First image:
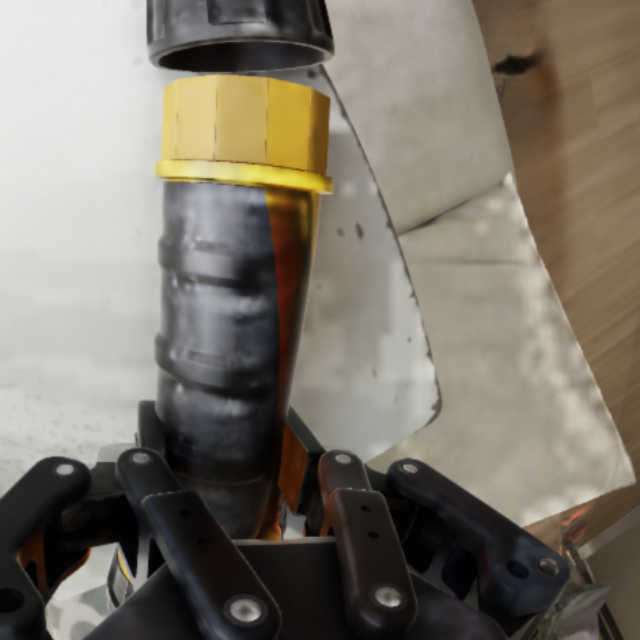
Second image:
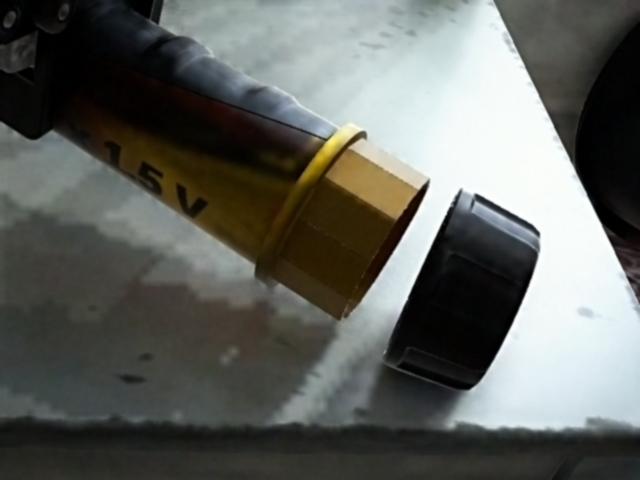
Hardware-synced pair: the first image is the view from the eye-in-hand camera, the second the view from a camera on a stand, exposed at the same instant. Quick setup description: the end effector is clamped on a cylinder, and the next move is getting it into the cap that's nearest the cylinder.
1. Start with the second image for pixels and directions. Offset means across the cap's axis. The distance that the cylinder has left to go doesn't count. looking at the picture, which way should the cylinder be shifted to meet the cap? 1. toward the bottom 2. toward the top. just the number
1
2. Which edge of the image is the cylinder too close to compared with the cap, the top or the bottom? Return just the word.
top
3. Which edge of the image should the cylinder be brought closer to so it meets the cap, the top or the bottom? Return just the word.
bottom
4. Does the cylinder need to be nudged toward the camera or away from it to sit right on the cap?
Away from it
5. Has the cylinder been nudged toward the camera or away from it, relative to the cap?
Toward it
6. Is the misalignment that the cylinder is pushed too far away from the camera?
No
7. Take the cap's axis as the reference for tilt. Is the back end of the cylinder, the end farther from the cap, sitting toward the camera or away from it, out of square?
Away from it
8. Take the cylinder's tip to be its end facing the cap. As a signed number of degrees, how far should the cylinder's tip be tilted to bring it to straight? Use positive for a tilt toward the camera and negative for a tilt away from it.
-3.4°
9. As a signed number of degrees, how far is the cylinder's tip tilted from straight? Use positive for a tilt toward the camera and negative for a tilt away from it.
+3.4°
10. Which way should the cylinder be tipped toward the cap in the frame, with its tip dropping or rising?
rising
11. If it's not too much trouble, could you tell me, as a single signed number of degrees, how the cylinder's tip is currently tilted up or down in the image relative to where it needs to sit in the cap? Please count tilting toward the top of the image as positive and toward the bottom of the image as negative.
-7.4°
